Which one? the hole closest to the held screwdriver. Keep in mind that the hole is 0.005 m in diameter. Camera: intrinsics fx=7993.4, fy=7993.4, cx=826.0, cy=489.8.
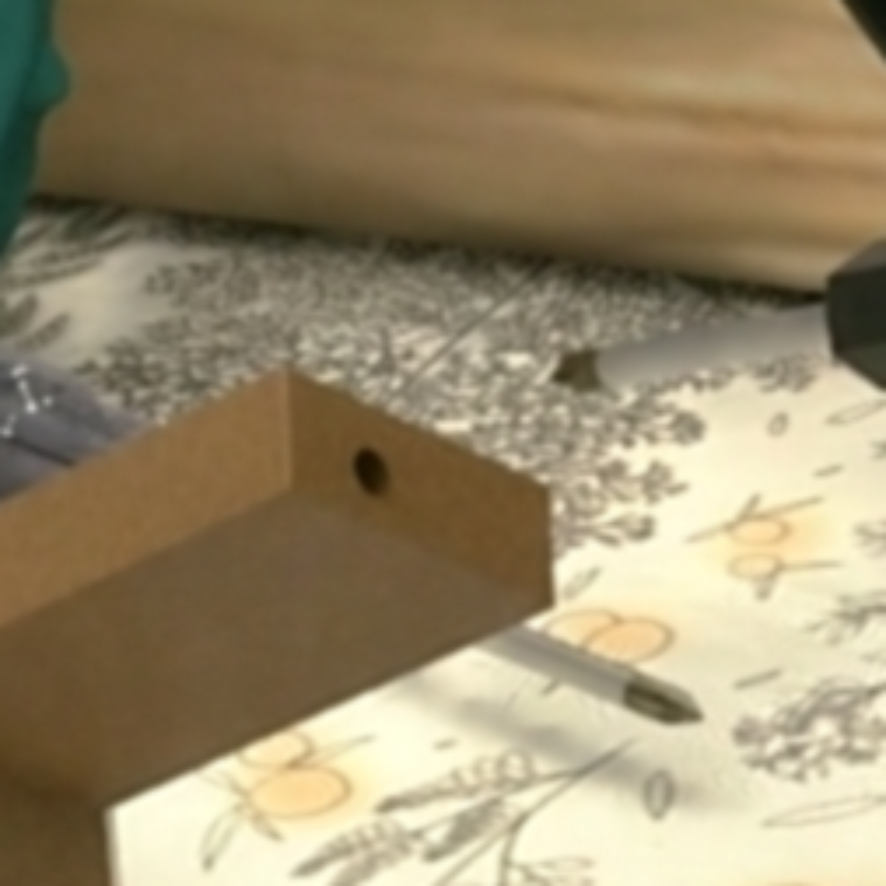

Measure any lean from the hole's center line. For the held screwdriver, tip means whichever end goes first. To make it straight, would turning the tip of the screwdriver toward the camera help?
Yes
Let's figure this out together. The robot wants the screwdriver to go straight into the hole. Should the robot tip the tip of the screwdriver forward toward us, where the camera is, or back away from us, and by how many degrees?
Forward toward us, 17 degrees.
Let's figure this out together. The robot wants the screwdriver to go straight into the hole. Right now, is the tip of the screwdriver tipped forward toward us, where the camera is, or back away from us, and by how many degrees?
Back away from us, 17 degrees.
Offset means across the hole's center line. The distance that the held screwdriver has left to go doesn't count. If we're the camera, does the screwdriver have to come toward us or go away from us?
toward us
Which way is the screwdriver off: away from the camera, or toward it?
away
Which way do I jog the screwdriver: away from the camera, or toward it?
toward
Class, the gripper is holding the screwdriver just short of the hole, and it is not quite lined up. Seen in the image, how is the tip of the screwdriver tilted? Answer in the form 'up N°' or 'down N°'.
up 9°
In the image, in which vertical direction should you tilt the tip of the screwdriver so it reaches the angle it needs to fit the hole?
Down
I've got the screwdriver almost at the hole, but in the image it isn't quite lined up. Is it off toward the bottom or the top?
top
